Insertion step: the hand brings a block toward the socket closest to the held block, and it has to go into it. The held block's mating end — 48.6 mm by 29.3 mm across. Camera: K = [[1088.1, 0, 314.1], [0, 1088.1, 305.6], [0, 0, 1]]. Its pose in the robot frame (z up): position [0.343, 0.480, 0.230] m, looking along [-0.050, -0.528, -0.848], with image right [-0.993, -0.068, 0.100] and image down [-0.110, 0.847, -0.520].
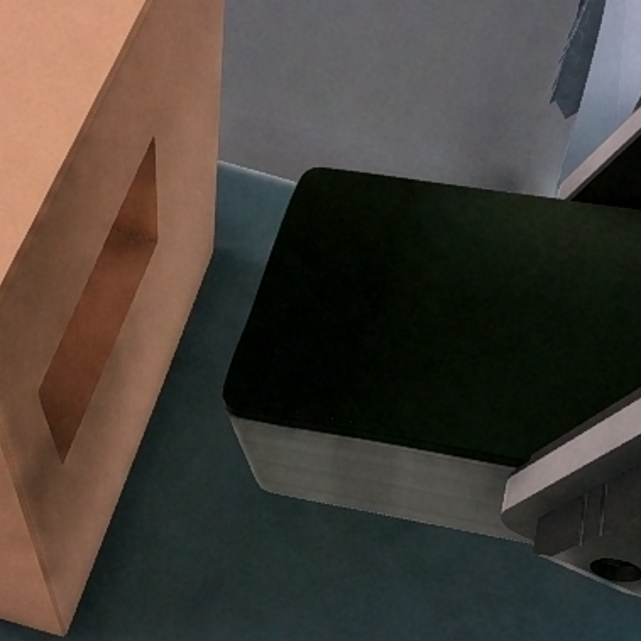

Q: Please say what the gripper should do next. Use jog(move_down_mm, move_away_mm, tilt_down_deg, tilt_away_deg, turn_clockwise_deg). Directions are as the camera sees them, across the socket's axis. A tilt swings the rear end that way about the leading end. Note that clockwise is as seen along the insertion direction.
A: jog(3.7, -0.1, 6, 10, -3)

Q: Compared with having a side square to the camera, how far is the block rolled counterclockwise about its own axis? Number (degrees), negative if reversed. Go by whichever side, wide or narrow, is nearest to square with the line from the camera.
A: -35.0

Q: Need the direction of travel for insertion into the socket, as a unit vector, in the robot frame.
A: [0.98, -0.19, 0.00]

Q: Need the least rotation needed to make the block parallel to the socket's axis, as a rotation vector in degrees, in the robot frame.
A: [-2, -12, 0]

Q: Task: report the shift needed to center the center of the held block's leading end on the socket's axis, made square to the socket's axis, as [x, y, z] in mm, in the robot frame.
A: [0.6, 3.2, -1.8]

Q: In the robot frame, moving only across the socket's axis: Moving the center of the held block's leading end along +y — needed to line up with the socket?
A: Yes

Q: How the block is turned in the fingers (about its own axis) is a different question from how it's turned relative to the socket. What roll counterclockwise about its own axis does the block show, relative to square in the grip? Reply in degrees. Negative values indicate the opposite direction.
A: -1.6

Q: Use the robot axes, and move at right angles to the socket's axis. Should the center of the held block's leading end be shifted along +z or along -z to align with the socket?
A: -z

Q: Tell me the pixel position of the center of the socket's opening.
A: [106, 304]

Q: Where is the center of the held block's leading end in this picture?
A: [271, 327]

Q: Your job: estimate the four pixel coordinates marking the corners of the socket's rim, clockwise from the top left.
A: [155, 131], [158, 241], [58, 477], [37, 388]

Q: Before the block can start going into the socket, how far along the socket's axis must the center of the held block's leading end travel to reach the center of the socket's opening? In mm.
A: 27.3 mm

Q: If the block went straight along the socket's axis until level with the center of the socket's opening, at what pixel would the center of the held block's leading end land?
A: [112, 283]
